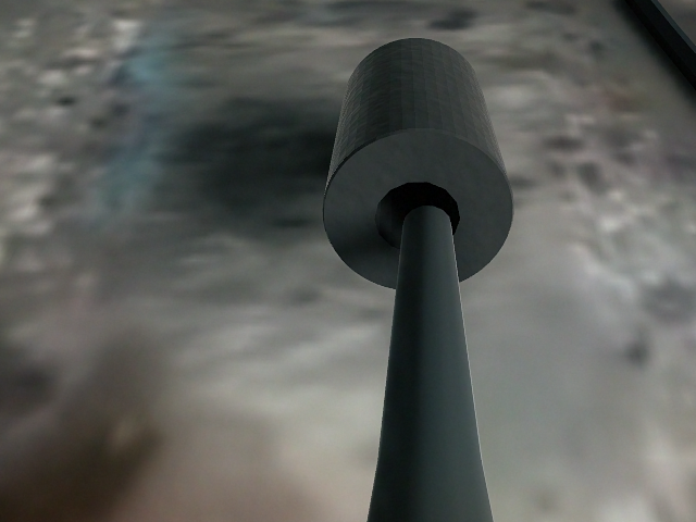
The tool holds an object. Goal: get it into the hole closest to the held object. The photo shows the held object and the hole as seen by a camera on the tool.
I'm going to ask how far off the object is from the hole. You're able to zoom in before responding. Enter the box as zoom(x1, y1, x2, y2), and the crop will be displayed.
zoom(300, 180, 540, 420)
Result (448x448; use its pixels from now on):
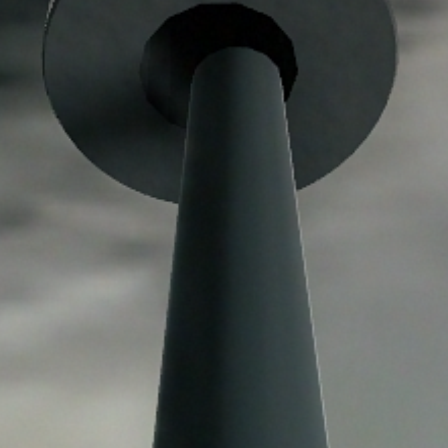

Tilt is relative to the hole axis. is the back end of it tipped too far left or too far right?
left

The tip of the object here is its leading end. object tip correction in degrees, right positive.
-2

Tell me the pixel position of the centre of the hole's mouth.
(217, 71)

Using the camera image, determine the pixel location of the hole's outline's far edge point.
(221, 135)

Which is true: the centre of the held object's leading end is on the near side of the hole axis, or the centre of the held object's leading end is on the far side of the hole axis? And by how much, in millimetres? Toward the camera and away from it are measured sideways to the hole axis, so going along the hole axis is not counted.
far side, 0.5 mm

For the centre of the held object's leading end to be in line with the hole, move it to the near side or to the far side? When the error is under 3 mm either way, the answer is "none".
none

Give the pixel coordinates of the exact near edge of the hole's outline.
(213, 1)

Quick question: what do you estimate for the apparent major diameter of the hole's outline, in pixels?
158 px

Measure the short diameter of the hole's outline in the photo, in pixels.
131 px

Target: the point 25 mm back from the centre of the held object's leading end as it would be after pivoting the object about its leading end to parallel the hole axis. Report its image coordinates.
(250, 287)

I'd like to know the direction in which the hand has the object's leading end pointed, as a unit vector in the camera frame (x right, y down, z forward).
[0.09, -0.64, 0.76]

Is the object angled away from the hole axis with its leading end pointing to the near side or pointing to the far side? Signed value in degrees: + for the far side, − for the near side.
-4

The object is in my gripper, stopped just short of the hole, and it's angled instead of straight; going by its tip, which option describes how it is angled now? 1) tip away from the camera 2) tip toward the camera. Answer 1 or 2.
2

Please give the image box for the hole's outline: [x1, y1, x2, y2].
[139, 3, 297, 134]

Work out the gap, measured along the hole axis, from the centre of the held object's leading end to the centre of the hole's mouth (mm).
1.4 mm

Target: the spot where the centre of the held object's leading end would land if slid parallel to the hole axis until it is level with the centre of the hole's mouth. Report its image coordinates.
(235, 74)

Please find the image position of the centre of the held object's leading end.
(236, 83)

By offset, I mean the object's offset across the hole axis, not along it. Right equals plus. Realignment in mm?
-1.5 mm

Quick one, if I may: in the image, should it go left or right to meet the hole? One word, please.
left
